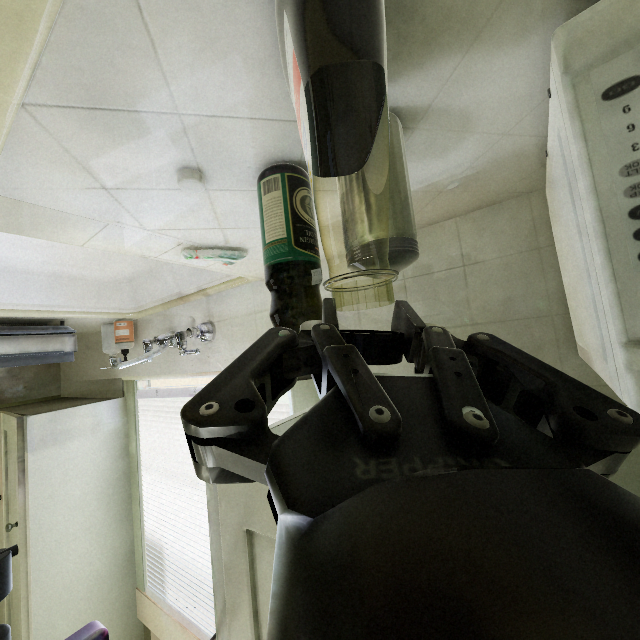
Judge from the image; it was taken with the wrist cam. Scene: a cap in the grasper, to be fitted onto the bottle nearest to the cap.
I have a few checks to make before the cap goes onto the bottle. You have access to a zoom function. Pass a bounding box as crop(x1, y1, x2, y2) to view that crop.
crop(270, 270, 410, 410)
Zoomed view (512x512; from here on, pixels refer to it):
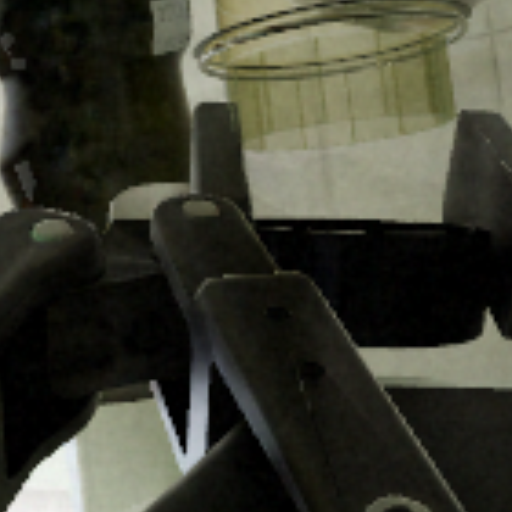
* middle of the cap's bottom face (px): (355, 224)
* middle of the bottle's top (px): (341, 134)
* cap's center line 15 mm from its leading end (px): (352, 320)
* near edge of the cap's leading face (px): (354, 232)
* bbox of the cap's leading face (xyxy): [225, 216, 491, 234]
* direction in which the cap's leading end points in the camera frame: [0.03, -1.00, -0.02]

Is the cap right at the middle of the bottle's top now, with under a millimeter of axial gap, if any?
no
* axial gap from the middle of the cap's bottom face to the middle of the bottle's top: 14.2 mm
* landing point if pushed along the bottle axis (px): (343, 134)
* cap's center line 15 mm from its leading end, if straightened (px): (368, 320)

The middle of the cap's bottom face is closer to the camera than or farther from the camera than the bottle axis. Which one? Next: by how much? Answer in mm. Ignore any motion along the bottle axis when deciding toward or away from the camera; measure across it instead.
Hard to tell from this view: probably between 4.0 mm closer and 17.0 mm farther. I'd look again from closer, or from another side.

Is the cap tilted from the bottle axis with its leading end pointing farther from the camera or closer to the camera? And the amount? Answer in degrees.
closer, 5 degrees

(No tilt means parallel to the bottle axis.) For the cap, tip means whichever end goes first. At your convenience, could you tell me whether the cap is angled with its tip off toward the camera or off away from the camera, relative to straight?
Toward

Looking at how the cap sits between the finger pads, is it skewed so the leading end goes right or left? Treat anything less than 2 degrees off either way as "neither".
neither
